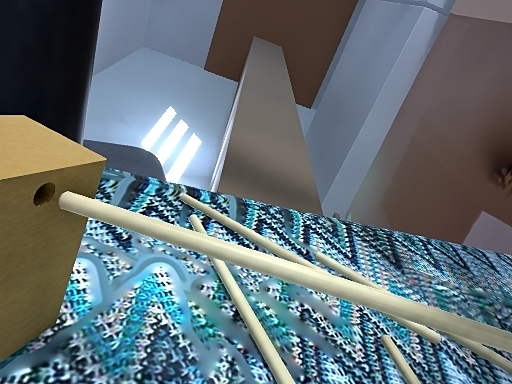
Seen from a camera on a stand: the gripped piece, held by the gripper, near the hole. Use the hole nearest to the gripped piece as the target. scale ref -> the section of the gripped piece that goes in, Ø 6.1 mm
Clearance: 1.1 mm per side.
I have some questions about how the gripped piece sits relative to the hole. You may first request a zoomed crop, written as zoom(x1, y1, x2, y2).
zoom(10, 150, 160, 300)
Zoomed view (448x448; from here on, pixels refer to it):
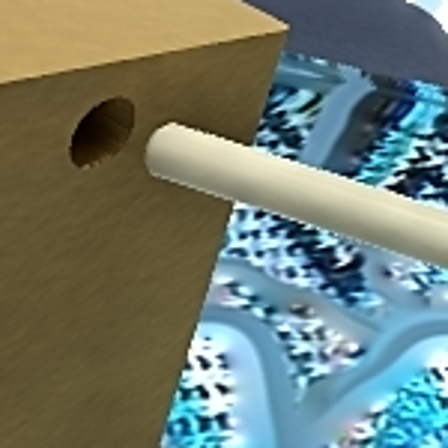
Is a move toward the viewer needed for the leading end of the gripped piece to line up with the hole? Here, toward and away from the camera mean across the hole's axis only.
yes
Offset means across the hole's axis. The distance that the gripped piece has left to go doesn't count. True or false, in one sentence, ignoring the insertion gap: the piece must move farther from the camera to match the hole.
False, it must not move farther from the camera.
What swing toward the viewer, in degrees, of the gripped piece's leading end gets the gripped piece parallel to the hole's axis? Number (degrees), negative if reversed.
-10.5
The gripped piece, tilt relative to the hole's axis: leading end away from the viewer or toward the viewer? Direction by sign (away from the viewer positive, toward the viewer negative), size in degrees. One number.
-10.5
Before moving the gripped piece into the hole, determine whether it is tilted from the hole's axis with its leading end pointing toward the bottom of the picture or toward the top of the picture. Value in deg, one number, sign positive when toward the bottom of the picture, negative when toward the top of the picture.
11.4
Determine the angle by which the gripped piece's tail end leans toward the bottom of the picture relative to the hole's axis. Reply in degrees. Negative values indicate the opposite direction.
-11.4
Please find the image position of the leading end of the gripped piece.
(154, 146)
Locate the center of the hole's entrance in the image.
(103, 133)
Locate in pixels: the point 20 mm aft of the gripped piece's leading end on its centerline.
(334, 203)
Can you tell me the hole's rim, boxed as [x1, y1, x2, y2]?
[70, 96, 135, 169]
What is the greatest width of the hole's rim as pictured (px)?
85 px
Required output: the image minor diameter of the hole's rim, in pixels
49 px
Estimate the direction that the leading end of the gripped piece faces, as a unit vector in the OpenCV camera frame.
[-0.94, -0.32, -0.08]
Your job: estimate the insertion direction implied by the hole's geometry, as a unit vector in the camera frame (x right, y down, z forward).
[-0.88, -0.45, 0.14]
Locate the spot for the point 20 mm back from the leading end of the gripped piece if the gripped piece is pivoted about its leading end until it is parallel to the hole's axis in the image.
(307, 231)
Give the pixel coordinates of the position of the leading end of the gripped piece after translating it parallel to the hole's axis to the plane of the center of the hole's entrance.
(132, 133)
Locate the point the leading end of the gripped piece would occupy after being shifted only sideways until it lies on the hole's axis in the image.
(126, 145)
